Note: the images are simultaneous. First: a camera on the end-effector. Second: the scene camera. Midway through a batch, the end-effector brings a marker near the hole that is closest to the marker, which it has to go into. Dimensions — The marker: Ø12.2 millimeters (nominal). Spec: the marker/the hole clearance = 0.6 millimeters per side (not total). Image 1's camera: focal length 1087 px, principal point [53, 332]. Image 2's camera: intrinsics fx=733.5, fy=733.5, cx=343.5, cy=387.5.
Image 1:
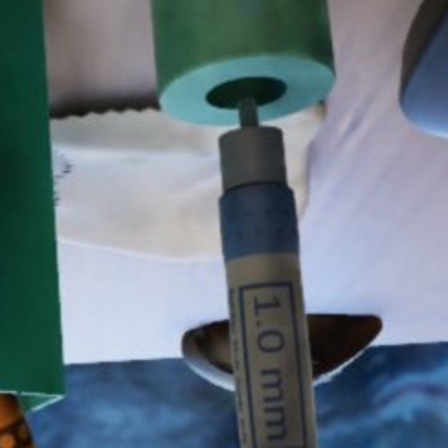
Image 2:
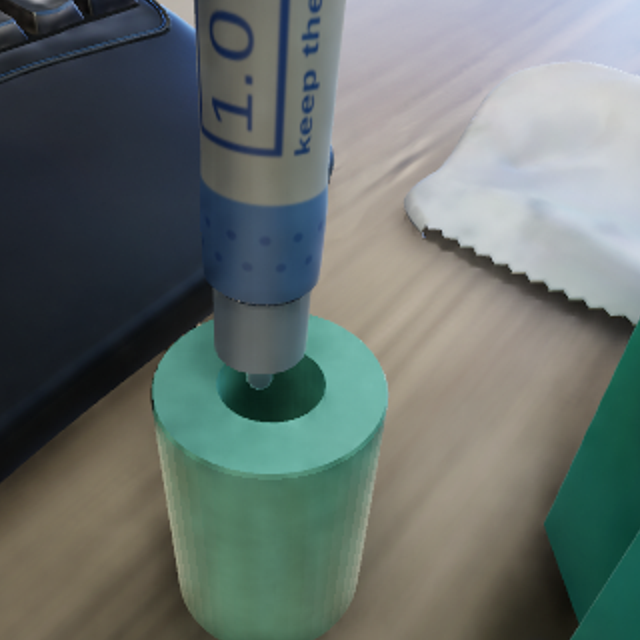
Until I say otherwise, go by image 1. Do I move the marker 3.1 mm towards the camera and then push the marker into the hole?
No. That move goes the wrong way. Swing the marker's tail end 2.7° towards the camera, pivoting on its leading end. Shift the marker 3.1 mm away from the camera. Then guide it straight in.

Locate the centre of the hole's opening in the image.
[246, 93]

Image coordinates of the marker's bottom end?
[246, 98]

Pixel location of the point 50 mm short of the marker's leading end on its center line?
[274, 404]

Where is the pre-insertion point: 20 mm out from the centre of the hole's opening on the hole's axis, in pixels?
[257, 209]

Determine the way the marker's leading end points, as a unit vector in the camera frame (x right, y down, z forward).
[-0.06, -0.99, 0.14]

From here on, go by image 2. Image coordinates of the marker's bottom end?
[259, 386]

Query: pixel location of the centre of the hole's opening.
[271, 382]

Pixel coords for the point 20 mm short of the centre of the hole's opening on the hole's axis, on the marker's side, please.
[272, 246]

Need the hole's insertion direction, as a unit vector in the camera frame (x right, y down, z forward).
[-0.08, 0.71, 0.70]

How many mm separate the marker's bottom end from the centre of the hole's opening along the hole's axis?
2.0 mm

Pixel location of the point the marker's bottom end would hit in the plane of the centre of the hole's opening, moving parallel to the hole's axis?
[259, 398]

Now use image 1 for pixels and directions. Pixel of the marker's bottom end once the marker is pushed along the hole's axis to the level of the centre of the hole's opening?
[245, 86]

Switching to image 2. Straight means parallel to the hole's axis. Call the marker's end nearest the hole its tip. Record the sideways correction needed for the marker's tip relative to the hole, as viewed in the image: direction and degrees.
Right, 1.6°

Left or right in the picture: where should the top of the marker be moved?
Left

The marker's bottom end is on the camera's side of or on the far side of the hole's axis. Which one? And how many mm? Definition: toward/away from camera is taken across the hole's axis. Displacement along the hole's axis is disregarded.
camera's side, 2.7 mm

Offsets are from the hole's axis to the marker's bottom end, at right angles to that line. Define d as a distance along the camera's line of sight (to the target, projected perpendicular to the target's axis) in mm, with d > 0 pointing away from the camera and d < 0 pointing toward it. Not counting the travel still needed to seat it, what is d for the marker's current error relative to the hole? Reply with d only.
-2.7
